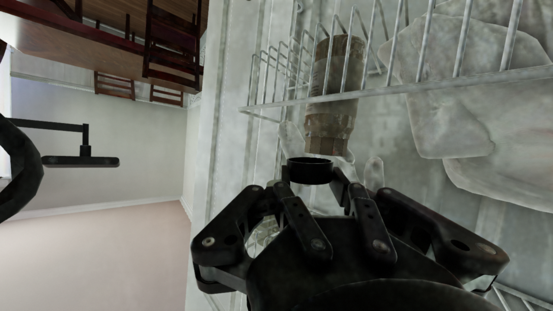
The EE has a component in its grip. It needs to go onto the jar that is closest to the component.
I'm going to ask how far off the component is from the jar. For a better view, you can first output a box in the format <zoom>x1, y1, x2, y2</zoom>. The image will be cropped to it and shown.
<zoom>240, 110, 360, 230</zoom>
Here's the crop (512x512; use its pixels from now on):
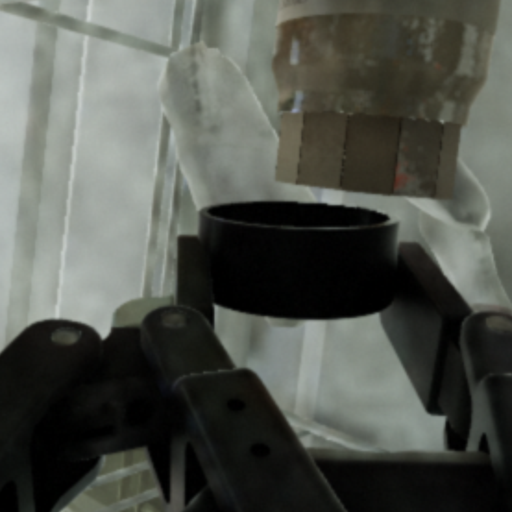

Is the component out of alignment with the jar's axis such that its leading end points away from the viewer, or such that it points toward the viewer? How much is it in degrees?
Toward, 4°

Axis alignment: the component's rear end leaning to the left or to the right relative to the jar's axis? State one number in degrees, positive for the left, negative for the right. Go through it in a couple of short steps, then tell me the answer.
Leading end at (296, 213)
10 mm back along its center line: (294, 256)
If it were straight, that would be at (291, 256)
The difference has a component of 3.4 px to the right
At about 4.45 px/mm, that's 3.4 / 4.45 = 0.8 mm
Its rear end leans asin(0.8 / 10) = 5° that way, so its leading end points to the left
Final answer: -5

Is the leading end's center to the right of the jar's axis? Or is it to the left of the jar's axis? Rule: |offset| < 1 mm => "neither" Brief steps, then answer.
Leading end at (296, 213), jar at (359, 189)
Gap along the axis ≈ 6.7 mm
Pushed straight on, it lands at (299, 183)
Its miss has a component of 60.4 px to the left
Scale that way ≈ 4.52 px/mm
Offset = 60.4 / 4.52 = 13.4 mm
Final answer: Left
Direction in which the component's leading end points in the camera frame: [0.01, -0.99, -0.12]
